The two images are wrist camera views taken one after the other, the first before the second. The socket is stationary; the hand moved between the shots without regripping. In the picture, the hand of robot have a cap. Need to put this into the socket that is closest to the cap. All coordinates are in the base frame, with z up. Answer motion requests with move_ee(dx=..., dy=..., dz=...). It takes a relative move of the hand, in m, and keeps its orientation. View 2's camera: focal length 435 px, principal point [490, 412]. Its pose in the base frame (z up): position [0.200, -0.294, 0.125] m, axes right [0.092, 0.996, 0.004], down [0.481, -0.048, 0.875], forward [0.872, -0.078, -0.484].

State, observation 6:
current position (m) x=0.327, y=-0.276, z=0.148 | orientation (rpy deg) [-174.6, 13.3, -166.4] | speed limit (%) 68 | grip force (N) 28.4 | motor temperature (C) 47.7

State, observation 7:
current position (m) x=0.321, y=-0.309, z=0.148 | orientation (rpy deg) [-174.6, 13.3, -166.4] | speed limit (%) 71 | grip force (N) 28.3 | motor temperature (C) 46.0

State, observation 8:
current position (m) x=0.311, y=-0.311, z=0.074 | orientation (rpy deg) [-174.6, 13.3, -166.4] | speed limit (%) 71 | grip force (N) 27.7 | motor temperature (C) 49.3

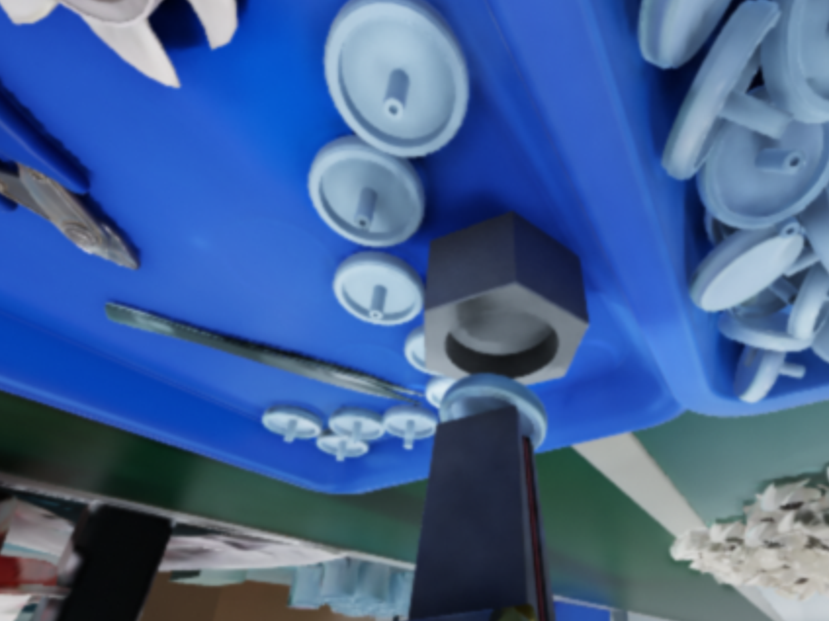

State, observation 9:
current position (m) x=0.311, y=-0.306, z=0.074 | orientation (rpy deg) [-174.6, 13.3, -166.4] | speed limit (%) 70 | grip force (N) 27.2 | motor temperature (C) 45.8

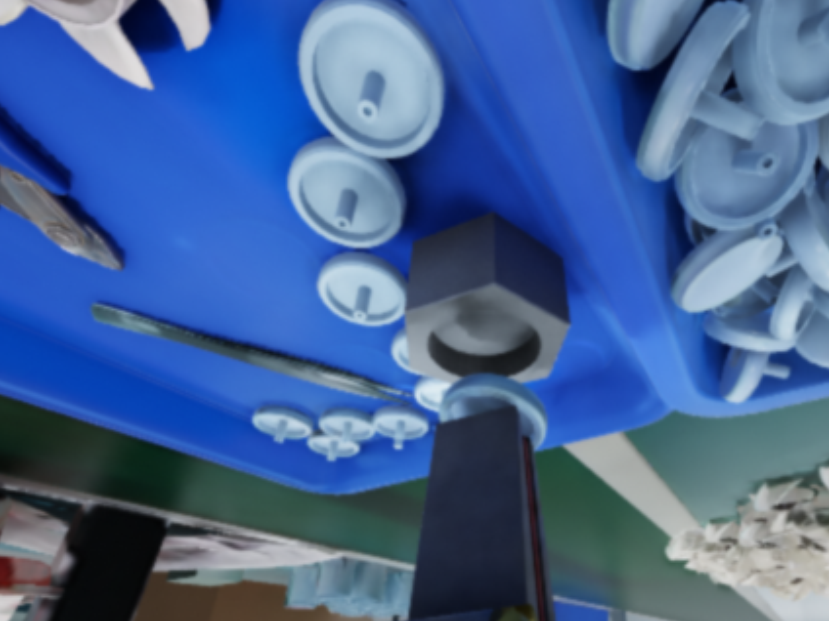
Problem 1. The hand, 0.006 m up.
move_ee(dx=0.000, dy=0.000, dz=0.006)
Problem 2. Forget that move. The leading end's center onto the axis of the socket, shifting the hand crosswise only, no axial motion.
move_ee(dx=0.001, dy=-0.004, dz=0.000)
